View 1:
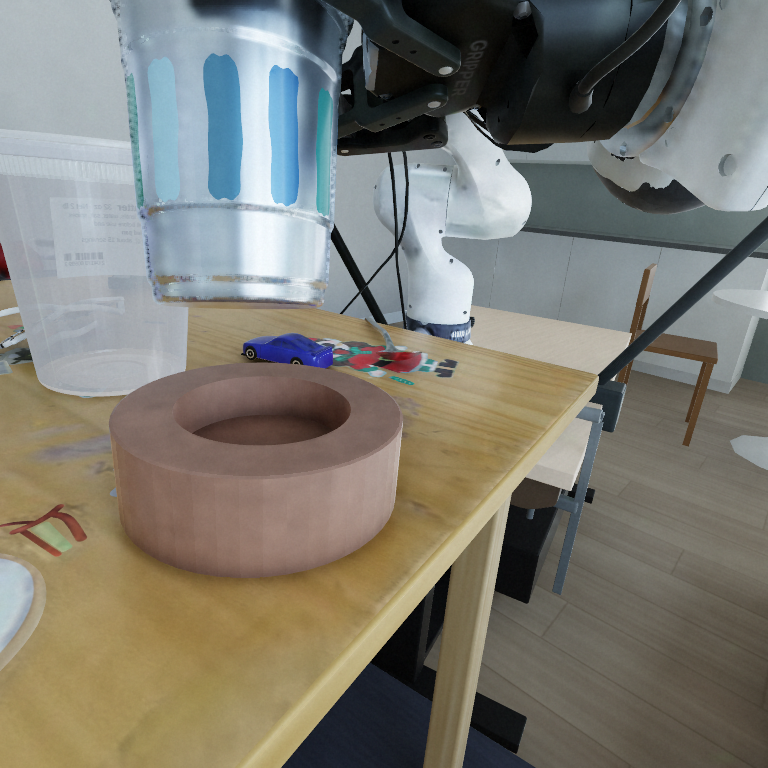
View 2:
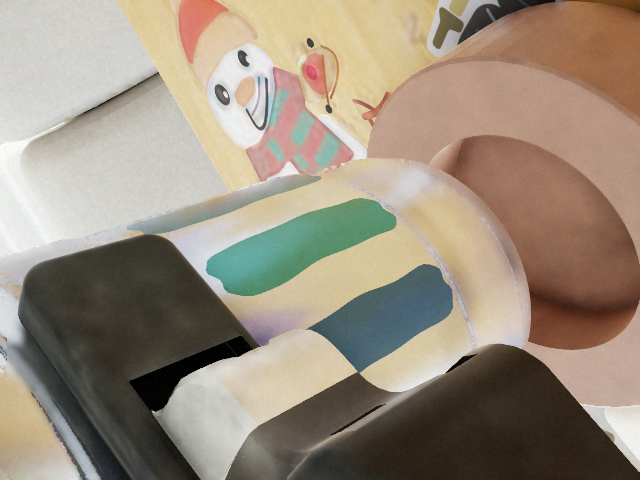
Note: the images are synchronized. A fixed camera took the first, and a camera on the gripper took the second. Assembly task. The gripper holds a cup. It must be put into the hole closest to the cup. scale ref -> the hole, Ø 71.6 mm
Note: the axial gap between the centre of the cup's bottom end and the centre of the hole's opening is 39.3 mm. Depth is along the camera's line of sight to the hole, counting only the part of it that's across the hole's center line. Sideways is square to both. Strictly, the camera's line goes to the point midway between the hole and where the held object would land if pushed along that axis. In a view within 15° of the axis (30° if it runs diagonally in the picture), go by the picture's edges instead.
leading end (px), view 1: [242, 306]
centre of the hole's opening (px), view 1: [264, 405]
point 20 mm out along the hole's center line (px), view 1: [264, 359]
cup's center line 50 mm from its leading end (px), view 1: [239, 178]
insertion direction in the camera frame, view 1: [-0.08, 0.94, 0.35]
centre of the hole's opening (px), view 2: [518, 248]
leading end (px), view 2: [414, 282]
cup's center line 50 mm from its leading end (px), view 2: [277, 367]
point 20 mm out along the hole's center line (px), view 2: [478, 286]
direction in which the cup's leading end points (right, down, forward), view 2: [0.66, -0.32, 0.68]
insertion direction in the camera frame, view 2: [0.68, -0.52, 0.52]
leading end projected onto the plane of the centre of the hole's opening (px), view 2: [499, 206]
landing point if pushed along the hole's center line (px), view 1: [243, 396]
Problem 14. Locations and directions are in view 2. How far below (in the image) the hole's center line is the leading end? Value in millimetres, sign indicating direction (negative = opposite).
-12
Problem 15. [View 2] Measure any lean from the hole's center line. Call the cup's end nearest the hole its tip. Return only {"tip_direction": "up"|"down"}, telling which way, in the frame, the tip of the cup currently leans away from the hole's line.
{"tip_direction": "down"}
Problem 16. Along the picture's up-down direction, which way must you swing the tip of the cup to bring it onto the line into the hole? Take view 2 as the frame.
Upward
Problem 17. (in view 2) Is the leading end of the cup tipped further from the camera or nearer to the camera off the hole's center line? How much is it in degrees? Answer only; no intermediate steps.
further, 14 degrees
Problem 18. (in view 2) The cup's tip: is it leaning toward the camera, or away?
away
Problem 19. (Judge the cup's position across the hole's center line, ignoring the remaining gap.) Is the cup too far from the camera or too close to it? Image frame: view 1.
Too far from the camera, by 11 mm.
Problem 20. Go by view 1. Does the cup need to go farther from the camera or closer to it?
Closer to the camera, by 11 mm.
